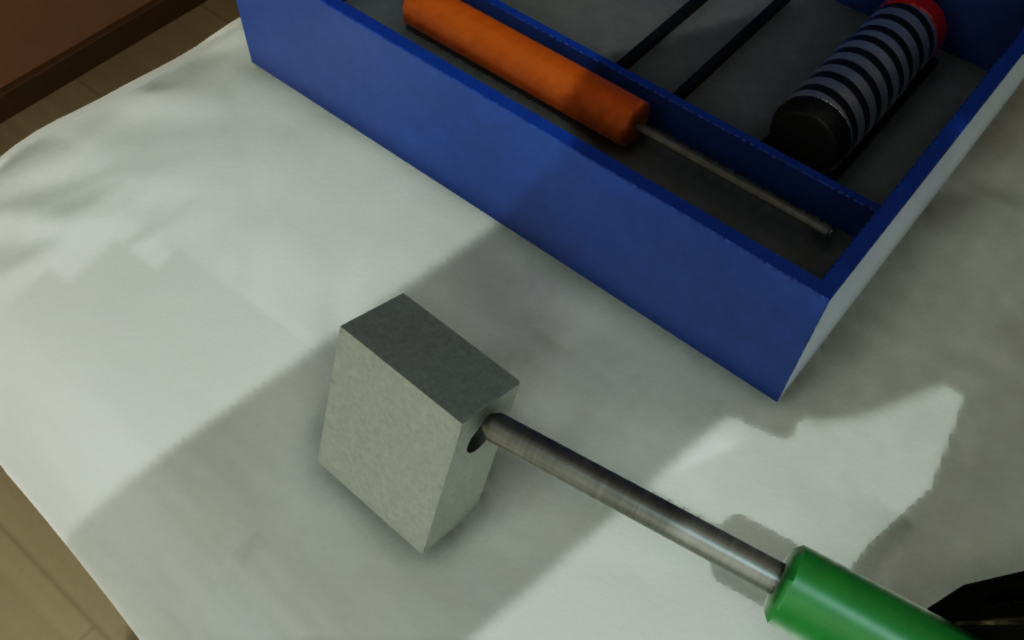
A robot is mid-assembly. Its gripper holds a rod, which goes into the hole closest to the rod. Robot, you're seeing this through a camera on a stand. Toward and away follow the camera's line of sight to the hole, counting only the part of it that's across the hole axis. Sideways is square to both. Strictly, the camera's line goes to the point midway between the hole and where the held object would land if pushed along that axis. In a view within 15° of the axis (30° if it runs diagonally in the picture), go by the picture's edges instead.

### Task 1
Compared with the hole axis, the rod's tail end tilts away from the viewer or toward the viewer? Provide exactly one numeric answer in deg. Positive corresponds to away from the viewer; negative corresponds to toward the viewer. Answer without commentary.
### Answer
5
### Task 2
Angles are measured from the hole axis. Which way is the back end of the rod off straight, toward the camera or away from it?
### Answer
Away from the camera, by 5°.
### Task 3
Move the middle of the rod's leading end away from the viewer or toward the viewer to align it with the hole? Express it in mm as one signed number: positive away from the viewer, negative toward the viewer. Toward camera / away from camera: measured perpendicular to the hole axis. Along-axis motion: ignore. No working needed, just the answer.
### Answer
4.9
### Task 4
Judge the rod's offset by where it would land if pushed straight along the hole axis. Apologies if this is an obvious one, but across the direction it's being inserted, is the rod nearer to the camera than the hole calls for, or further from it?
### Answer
nearer
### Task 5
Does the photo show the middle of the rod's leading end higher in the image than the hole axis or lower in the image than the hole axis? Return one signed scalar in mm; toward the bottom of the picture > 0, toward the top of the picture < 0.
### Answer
-2.7
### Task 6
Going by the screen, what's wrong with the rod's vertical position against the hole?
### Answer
It's high
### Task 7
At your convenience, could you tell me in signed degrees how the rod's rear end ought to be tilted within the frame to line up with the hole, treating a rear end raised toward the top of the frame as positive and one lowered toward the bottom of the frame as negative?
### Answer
-10°
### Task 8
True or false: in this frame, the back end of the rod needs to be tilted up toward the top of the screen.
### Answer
False
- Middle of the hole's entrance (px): (481, 436)
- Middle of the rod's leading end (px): (485, 421)
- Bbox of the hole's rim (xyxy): [467, 419, 494, 453]
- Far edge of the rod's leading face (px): (488, 424)
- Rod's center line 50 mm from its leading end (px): (725, 551)
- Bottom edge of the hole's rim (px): (468, 452)
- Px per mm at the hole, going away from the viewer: 1.6
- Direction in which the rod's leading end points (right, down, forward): [-0.86, -0.43, 0.26]
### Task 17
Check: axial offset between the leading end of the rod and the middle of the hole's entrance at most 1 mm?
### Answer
Yes
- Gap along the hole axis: 0.5 mm
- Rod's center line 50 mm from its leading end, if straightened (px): (700, 592)
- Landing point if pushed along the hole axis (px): (483, 420)
